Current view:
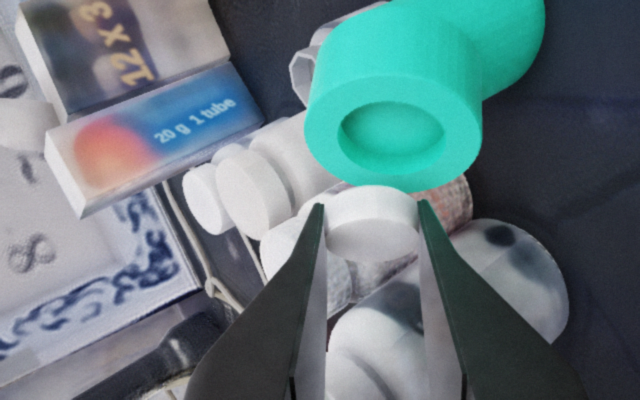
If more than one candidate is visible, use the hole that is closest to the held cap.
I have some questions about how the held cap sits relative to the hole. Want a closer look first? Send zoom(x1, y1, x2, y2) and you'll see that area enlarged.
zoom(190, 30, 440, 280)
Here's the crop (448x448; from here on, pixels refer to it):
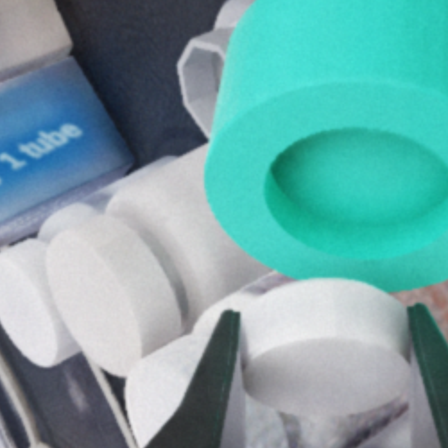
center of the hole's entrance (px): (360, 197)
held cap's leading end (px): (322, 318)
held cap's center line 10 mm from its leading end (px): (325, 374)
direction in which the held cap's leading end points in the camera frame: [0.00, -0.86, 0.51]
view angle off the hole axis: 48°
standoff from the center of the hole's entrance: 11.4 mm
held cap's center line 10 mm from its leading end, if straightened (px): (317, 370)
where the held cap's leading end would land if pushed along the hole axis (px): (329, 261)
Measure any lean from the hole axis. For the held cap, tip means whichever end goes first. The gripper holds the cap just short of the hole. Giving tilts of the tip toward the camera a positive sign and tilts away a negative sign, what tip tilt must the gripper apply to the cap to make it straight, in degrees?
-6°
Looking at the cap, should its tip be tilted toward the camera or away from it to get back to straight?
away
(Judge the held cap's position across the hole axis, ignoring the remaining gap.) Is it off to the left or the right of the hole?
left
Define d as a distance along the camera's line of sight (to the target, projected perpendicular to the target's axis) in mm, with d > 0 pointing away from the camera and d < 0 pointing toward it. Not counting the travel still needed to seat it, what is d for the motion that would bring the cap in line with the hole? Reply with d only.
-16.4
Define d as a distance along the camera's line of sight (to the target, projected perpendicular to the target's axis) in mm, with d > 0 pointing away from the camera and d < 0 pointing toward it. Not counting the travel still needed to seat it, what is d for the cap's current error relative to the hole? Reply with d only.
16.4
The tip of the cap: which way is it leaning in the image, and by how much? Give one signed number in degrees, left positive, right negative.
8°
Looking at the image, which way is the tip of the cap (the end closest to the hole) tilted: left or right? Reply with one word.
left
